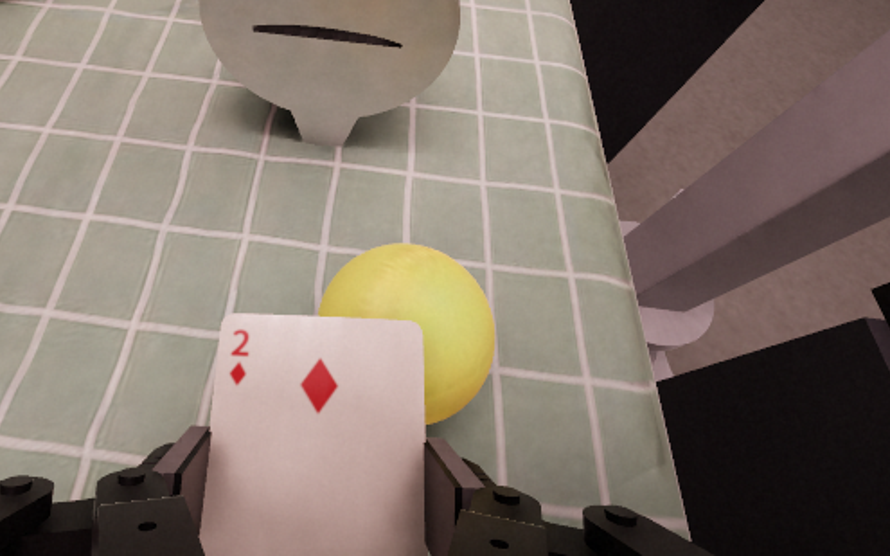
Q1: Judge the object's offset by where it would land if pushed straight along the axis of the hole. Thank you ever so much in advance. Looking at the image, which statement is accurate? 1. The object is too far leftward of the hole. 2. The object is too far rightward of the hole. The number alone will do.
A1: 2

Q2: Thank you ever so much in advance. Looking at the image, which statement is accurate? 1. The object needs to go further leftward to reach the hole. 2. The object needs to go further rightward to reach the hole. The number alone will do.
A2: 1

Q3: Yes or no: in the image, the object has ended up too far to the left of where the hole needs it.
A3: No

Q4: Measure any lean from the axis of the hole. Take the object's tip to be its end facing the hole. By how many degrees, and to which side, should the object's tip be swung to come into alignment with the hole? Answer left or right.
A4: 5 degrees, right

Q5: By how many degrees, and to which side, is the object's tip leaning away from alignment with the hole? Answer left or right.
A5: 5 degrees, left

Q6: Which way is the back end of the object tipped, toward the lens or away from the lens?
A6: Away from the lens

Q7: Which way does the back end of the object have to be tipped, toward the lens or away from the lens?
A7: Toward the lens
